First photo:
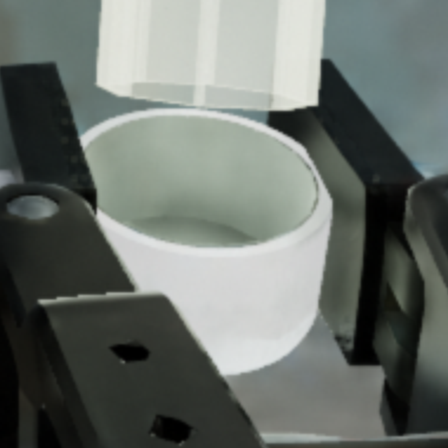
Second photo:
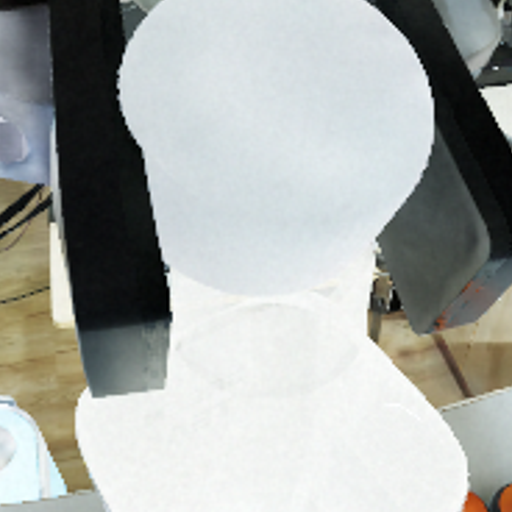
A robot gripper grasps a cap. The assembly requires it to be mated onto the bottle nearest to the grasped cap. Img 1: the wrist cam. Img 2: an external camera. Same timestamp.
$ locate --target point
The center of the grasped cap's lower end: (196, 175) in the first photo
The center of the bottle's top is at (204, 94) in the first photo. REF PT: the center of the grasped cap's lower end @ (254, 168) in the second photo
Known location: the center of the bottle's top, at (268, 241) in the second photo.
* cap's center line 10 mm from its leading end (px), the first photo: (189, 247)
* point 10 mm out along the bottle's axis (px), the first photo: (198, 179)
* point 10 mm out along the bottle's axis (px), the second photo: (269, 176)
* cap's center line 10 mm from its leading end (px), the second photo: (271, 119)
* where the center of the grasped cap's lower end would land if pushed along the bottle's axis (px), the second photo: (255, 226)
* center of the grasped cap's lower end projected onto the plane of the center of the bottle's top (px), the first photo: (202, 97)
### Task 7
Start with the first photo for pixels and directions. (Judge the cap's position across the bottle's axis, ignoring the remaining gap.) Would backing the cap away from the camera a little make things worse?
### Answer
No
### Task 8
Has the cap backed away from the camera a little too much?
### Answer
No
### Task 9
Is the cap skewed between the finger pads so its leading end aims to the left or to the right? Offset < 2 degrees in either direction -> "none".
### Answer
none
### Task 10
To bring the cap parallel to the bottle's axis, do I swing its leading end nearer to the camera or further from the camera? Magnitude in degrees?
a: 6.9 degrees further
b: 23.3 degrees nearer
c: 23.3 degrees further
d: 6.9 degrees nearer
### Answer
c
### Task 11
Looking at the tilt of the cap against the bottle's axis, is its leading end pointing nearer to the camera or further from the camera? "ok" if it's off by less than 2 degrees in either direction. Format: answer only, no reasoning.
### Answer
nearer
